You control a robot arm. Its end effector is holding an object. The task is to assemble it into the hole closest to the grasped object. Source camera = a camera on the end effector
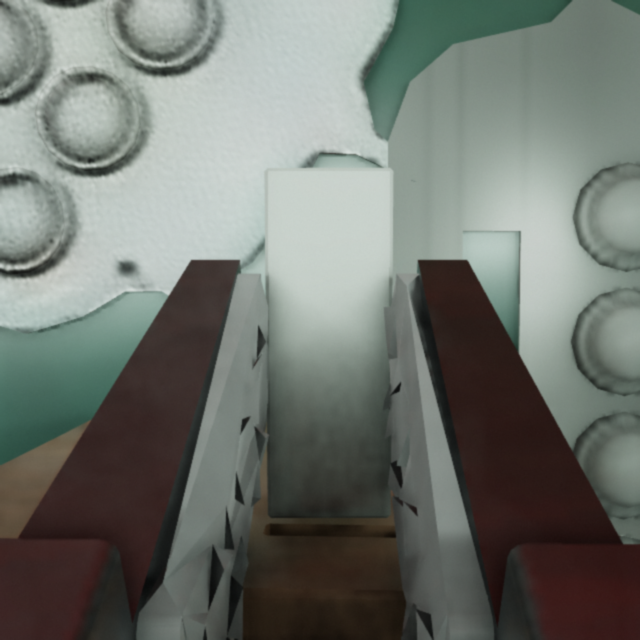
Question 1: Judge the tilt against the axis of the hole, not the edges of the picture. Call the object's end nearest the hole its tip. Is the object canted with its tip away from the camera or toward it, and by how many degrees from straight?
Tip away from the camera, 5°
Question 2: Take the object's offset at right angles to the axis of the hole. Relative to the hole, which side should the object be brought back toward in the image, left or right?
Right
